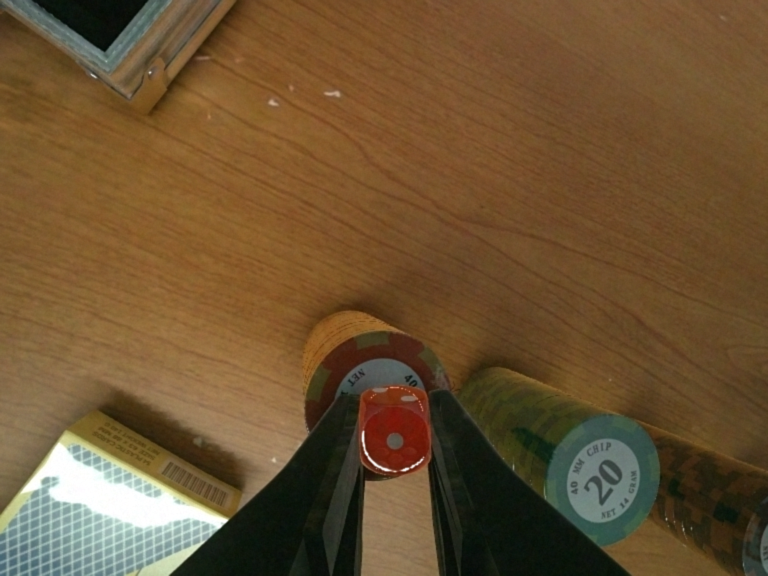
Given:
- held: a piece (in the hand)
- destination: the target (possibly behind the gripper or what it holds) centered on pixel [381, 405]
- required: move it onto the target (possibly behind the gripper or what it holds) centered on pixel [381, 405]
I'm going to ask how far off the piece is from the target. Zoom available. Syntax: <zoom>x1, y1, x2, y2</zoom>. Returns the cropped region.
<zoom>230, 276, 530, 576</zoom>
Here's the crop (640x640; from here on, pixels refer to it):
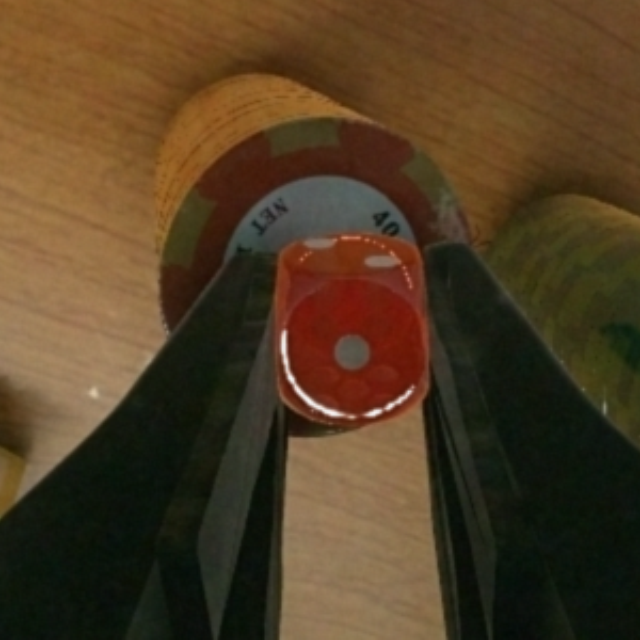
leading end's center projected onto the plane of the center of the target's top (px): [347, 289]
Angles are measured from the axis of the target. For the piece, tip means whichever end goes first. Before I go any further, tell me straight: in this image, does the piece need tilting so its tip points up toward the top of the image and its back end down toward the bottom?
No
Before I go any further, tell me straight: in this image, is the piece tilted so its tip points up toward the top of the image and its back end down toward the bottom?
Yes
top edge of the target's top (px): [322, 115]
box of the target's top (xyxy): [158, 116, 474, 438]
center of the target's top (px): [322, 277]
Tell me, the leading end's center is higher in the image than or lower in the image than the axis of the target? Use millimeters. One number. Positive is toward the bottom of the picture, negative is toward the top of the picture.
+1.8
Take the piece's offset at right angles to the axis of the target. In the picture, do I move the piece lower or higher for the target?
Move it higher in the picture.
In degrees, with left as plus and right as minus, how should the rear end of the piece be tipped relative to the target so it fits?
-13°
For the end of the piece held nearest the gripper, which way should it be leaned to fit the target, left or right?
right
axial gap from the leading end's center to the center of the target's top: 2.1 mm
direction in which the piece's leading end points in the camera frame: [0.02, -0.05, 1.00]
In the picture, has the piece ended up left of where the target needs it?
No
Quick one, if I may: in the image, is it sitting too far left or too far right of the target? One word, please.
right
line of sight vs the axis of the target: 21 degrees
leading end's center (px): [351, 295]
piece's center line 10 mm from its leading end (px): [351, 329]
